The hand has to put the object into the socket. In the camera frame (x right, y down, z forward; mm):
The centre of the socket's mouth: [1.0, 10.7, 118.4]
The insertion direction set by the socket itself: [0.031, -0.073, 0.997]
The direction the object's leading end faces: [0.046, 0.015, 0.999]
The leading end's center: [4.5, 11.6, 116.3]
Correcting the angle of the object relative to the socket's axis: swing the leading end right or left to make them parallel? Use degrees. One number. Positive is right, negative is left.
-1
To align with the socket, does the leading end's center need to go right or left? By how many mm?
left, 3.5 mm
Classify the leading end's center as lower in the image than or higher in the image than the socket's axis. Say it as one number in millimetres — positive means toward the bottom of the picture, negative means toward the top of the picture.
0.8
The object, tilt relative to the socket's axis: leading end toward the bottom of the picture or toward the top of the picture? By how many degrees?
down, 5°
